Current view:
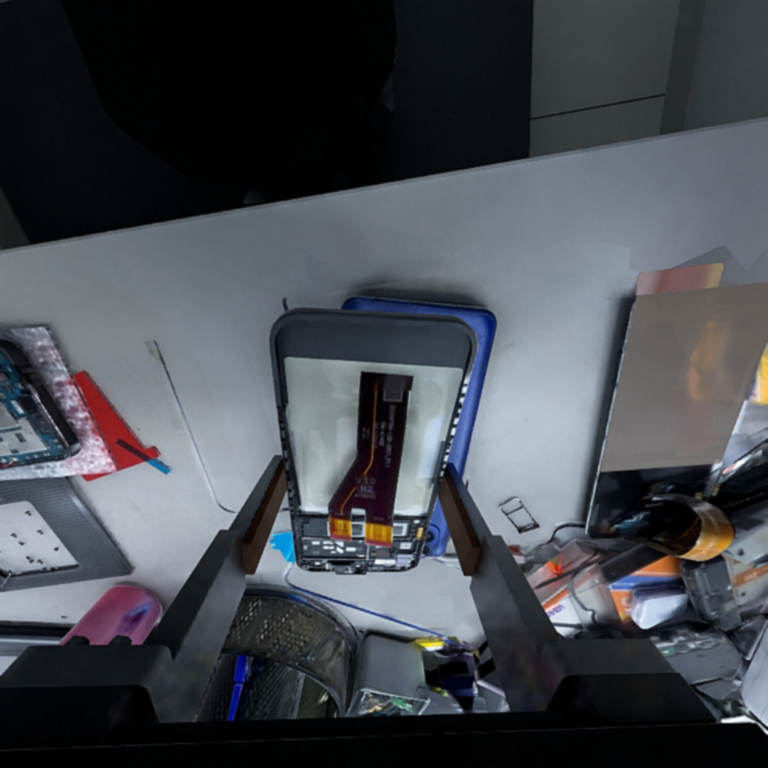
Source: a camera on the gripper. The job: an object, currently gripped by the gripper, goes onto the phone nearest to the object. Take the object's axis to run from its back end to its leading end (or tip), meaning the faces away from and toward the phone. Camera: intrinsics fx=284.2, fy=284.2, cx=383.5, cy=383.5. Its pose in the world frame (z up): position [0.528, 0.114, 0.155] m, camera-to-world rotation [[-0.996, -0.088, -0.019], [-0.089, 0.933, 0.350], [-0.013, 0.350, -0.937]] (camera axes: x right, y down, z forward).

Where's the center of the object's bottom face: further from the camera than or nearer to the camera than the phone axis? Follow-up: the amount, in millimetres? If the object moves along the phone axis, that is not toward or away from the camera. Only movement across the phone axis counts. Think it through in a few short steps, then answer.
Leading end at (364, 471), phone at (402, 452)
Gap along the axis ≈ 18.2 mm
Pushed straight on, it lands at (367, 450)
Its miss has a component of 1.2 px nearer to the camera
Scale that way ≈ 1.53 px/mm
Offset = 1.2 / 1.53 = 0.8 mm
Final answer: 0.8 mm nearer

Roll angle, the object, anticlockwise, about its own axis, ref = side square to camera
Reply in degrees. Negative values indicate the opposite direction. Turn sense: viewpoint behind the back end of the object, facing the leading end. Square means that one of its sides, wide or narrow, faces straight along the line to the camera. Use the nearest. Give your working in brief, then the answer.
Across its leading end, its midline runs from (288, 469) to (438, 474)
Square to the camera, that would run from (288, 470) to (438, 473)
So it's rolled about 2° clockwise
Final answer: -2

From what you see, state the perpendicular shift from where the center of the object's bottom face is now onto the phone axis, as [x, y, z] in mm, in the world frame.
[-19.5, -0.7, 0.0]

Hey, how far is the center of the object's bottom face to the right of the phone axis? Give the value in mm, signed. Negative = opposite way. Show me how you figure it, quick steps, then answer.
Leading end at (364, 471), phone at (402, 452)
Gap along the axis ≈ 18.2 mm
Pushed straight on, it lands at (367, 450)
Its miss has a component of 35.0 px to the left
Scale that way ≈ 1.79 px/mm
Offset = 35.0 / 1.79 = 19.6 mm
Final answer: -19.6

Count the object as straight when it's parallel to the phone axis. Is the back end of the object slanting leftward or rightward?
It slants rightward.

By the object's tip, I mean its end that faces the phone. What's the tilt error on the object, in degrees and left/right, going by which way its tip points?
3° left

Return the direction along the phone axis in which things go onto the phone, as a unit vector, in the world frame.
[0.00, 0.00, -1.00]

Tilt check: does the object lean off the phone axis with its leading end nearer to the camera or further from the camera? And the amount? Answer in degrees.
10 degrees nearer

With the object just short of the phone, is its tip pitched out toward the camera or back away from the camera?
Out toward the camera

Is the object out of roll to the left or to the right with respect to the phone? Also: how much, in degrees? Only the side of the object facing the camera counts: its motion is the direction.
0 degrees

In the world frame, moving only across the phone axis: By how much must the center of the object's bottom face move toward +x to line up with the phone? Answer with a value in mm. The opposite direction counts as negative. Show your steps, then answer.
Move to the right ≈ 19.5 mm, along [-1.00, -0.07, 0.00]
Move further from the camera ≈ 0.8 mm, along [-0.07, 1.00, 0.00]
x: 19.5 × -1.0 + 0.8 × -0.07 = -19.6 mm
Final answer: -19.6
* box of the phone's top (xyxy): [332, 297, 501, 560]
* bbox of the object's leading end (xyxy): [269, 300, 480, 562]
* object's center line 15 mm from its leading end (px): (363, 497)
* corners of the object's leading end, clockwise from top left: (269, 300), (480, 317), (415, 562), (298, 560)
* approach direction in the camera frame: [0.01, -0.35, 0.94]
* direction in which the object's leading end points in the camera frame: [-0.03, -0.51, 0.86]
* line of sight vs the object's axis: 48 degrees
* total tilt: 10 degrees
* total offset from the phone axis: 19.5 mm
